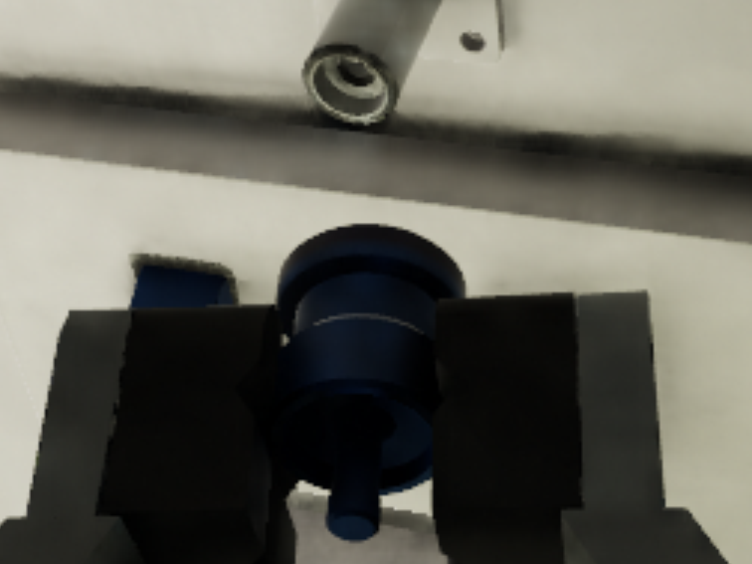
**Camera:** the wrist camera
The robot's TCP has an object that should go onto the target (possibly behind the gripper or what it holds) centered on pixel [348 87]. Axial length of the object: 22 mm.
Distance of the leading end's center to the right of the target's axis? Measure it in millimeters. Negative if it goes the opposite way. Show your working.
Leading end at [372, 286], target at [348, 87]
Gap along the axis ≈ 18.5 mm
Pushed straight on, it lands at [438, 128]
Its miss has a component of 98.1 px to the right
Scale that way ≈ 12.02 px/mm
Offset = 98.1 / 12.02 = 8.2 mm
Answer: 8.2

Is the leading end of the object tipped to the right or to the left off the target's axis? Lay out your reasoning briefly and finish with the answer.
Leading end at [372, 286]
20 mm back along its center line: [354, 505]
If it were straight, that would be at [285, 496]
The difference has a component of 66.4 px to the right
At about 14.89 px/mm, that's 66.4 / 14.89 = 4.5 mm
Its tail end leans asin(4.5 / 20) = 13° that way, so its leading end points to the left
Answer: Left

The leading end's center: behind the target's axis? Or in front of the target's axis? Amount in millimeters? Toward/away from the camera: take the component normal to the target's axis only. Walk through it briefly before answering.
Leading end at [372, 286], target at [348, 87]
Gap along the axis ≈ 18.5 mm
Pushed straight on, it lands at [438, 128]
Its miss has a component of 0.5 px away from the viewer
Scale that way ≈ 8.64 px/mm
Offset = 0.5 / 8.64 = 0.1 mm
Answer: 0.1 mm behind

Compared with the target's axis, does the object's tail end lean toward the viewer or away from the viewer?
Toward
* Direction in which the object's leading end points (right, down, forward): [0.07, -0.67, 0.74]
